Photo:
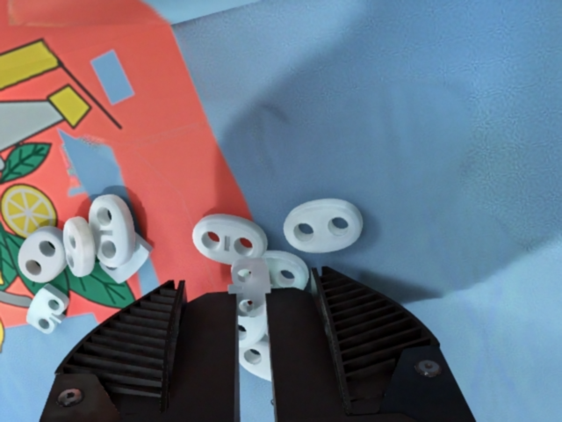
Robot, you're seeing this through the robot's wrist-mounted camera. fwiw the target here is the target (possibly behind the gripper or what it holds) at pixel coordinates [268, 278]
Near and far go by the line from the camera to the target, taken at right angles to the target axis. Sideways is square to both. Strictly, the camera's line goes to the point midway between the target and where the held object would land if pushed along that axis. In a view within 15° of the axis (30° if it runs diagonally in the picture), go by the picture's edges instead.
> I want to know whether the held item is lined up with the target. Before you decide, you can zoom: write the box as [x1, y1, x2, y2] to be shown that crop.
[160, 200, 350, 390]
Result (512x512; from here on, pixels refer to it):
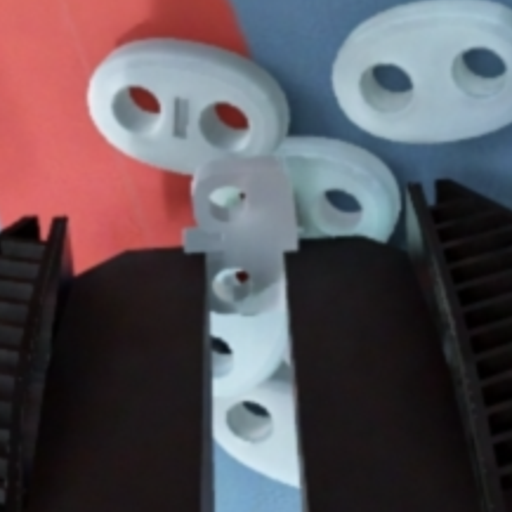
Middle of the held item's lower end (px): (240, 229)
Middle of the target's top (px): (293, 213)
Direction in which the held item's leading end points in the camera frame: [-0.07, -0.42, 0.91]
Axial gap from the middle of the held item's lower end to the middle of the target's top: 4.5 mm
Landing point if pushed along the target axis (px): (251, 208)
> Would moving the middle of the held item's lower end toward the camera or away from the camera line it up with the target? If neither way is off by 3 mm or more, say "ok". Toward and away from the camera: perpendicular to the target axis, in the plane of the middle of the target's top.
ok
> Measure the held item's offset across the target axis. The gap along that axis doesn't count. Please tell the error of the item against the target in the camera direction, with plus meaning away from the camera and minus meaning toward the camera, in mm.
+2.1 mm
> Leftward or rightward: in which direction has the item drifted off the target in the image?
Leftward
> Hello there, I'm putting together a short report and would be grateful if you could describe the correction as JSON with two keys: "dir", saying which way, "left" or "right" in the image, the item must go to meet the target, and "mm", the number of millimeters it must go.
{"dir": "right", "mm": 4.3}
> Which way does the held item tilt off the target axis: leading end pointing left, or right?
Left
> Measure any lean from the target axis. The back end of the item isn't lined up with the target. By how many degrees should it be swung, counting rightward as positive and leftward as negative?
-16.7°
